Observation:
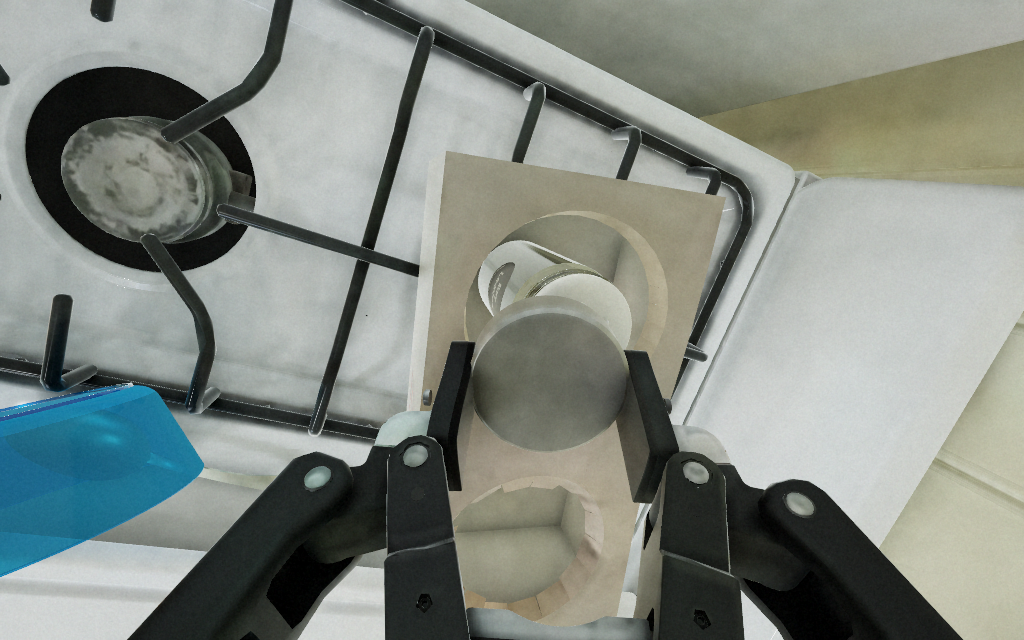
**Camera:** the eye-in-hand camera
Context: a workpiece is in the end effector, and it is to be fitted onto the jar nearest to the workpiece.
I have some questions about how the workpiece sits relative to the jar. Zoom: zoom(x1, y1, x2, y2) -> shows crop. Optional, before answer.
zoom(270, 140, 670, 540)
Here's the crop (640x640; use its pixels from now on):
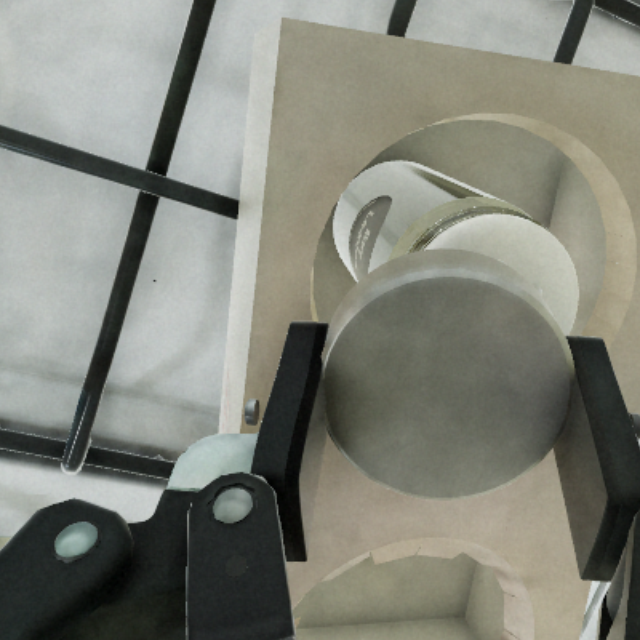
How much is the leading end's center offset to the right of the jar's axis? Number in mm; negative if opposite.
-16.6
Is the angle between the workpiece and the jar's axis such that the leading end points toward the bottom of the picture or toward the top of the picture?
Up
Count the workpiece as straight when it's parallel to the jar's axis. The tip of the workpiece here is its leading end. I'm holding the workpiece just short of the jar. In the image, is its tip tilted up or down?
Up
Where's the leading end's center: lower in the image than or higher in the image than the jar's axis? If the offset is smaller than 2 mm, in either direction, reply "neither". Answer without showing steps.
Lower
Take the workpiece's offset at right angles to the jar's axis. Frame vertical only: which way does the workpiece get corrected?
Toward the top
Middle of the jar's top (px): (496, 309)
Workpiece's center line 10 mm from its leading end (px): (444, 385)
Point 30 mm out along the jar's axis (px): (561, 363)
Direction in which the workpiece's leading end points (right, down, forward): [0.01, -0.33, 0.95]
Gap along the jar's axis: 14.5 mm
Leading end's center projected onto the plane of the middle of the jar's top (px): (420, 334)
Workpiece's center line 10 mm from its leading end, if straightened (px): (458, 382)
